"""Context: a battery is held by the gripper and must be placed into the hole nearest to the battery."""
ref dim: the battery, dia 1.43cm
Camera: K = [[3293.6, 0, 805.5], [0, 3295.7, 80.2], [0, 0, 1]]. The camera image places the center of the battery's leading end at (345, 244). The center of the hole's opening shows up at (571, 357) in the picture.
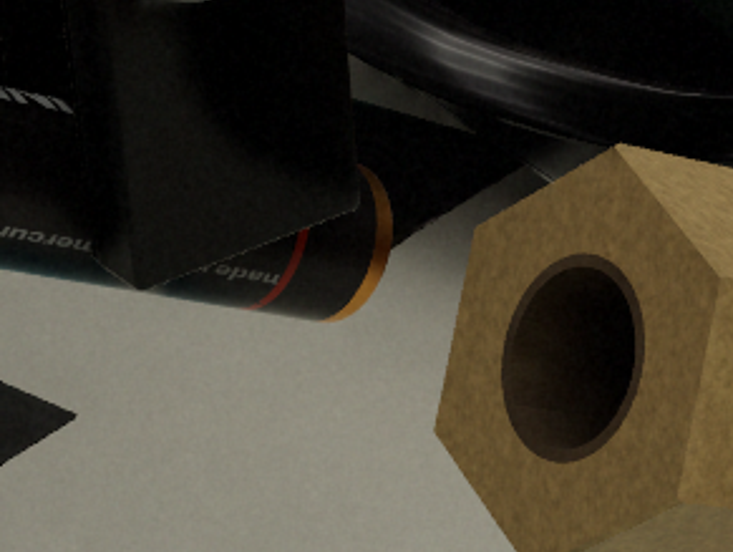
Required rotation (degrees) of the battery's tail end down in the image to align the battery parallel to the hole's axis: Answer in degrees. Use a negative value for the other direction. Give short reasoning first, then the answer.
Leading end at (345, 244)
30 mm back along its center line: (53, 187)
If it were straight, that would be at (53, 191)
The difference has a component of 3.8 px up in the image
At about 12.49 px/mm, that's 3.8 / 12.49 = 0.3 mm
Its tail end leans asin(0.3 / 30) = 1° that way, so its leading end points down in the image
=> 1
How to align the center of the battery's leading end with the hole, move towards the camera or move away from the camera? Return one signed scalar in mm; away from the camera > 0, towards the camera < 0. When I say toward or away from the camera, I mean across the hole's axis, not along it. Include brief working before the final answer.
Leading end at (345, 244), hole at (571, 357)
Gap along the axis ≈ 30.1 mm
Pushed straight in, it lands at (598, 289)
Its miss has a component of 14.6 px towards the camera
Scale that way ≈ 7.22 px/mm
Offset = 14.6 / 7.22 = 2.0 mm
=> 2.0
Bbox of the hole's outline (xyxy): [510, 266, 635, 449]
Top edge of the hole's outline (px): (587, 266)
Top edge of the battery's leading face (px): (360, 163)
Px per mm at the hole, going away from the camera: 7.2
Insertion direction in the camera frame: [0.68, 0.18, 0.71]
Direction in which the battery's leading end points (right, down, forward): [0.68, 0.19, 0.71]
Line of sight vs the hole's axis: 48°
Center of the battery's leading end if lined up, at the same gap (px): (317, 317)
